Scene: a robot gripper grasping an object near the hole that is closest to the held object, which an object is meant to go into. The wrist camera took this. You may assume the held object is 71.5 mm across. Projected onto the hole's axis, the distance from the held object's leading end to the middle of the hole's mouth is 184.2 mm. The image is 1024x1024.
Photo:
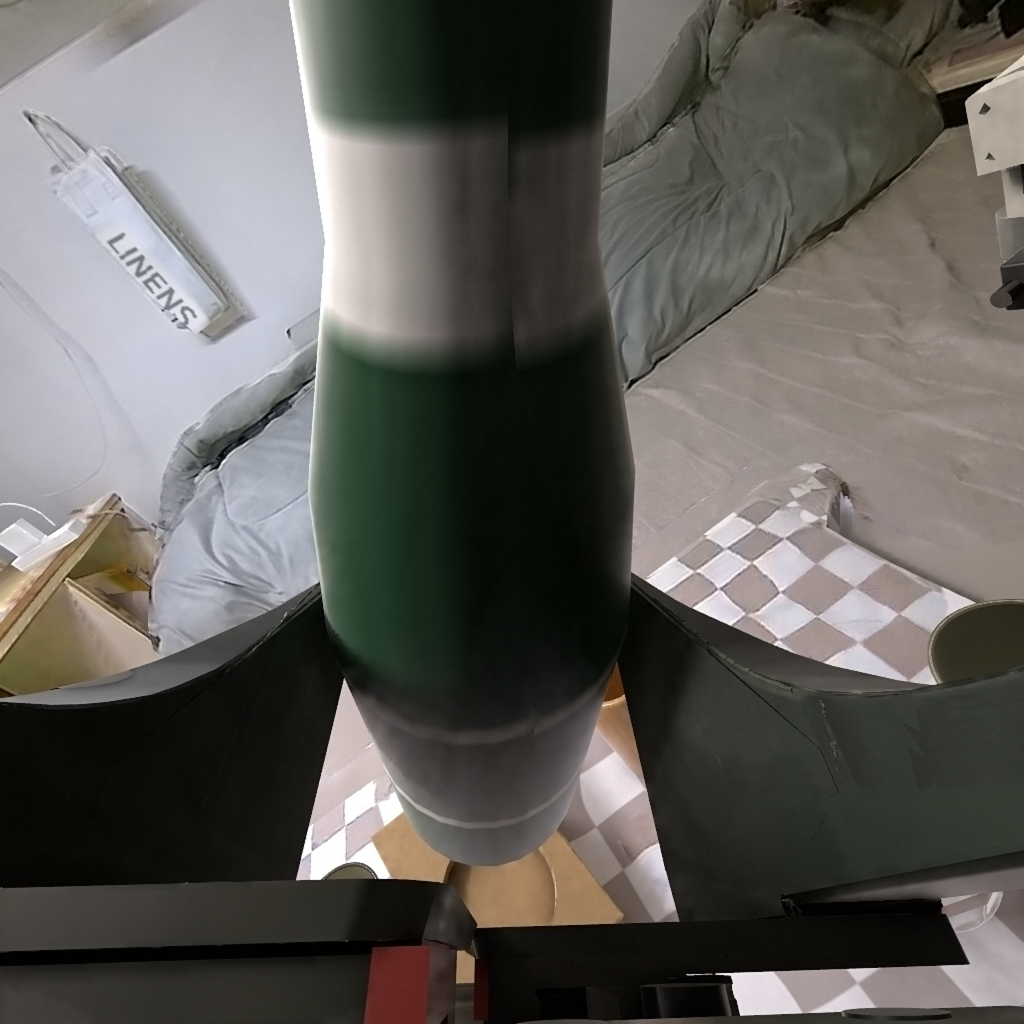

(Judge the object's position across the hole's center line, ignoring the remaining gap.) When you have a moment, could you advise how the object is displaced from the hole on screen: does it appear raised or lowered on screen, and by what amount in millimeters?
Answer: Raised, 4.4 mm

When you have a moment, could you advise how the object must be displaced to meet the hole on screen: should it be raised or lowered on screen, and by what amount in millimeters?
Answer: Lowered, 4.4 mm

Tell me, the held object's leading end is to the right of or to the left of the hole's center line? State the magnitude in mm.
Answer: 0.4 mm right

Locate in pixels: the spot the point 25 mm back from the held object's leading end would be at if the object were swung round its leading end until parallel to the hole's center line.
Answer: [484, 732]

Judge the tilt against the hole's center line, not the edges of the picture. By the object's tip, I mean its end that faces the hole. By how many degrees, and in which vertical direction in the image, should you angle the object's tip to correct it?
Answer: 3° down

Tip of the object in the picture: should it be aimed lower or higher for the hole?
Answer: lower

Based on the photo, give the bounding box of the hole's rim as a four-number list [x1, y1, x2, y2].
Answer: [442, 825, 556, 963]

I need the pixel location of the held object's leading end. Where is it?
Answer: [487, 760]

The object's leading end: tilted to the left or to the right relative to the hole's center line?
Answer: Left

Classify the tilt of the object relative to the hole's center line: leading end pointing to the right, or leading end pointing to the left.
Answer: Left

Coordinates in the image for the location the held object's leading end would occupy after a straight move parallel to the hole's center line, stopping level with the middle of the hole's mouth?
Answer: [500, 880]

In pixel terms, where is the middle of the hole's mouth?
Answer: [499, 888]

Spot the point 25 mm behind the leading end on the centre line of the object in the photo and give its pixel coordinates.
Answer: [486, 735]

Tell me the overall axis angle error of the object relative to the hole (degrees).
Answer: 3
